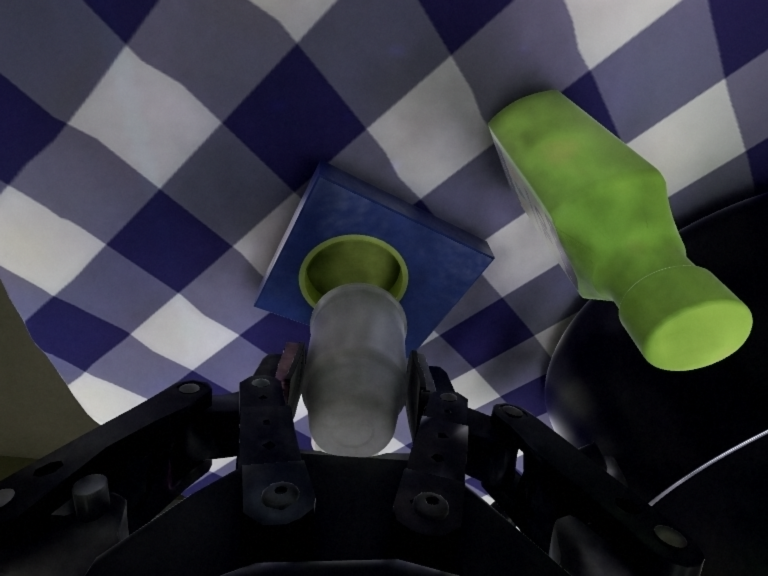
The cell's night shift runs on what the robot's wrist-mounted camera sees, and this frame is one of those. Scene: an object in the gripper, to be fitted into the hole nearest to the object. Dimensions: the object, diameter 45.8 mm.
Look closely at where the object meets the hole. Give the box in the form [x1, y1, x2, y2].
[160, 206, 530, 576]
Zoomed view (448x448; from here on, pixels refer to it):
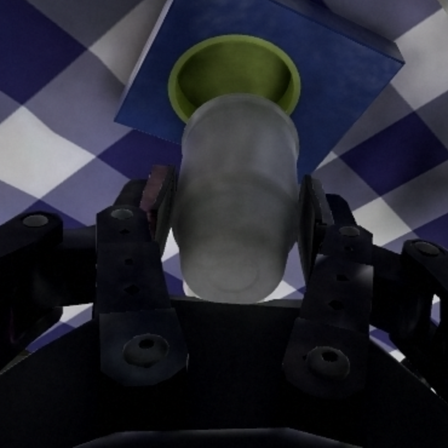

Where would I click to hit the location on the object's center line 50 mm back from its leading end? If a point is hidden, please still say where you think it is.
(235, 225)

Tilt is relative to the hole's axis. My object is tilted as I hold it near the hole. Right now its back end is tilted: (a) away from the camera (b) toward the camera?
b

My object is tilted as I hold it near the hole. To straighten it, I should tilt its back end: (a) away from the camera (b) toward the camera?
a

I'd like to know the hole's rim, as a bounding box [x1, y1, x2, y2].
[175, 41, 293, 134]

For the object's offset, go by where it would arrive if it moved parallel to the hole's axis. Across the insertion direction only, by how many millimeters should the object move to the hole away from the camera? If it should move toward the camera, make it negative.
-13.7 mm

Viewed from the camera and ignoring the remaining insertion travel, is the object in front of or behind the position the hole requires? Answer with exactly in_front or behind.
behind

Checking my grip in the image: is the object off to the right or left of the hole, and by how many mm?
Right, 1.5 mm

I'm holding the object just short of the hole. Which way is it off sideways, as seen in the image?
Right.

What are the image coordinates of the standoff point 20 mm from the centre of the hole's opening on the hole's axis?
(236, 124)

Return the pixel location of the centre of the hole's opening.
(235, 91)

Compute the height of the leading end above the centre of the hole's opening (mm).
17.6 mm

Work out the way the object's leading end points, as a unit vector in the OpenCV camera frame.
[-0.02, -0.40, 0.91]

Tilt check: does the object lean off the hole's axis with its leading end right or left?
right

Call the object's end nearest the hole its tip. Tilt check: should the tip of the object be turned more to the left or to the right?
left

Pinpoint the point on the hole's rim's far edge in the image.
(236, 135)

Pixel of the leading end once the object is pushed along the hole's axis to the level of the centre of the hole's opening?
(239, 116)

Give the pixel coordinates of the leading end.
(240, 145)
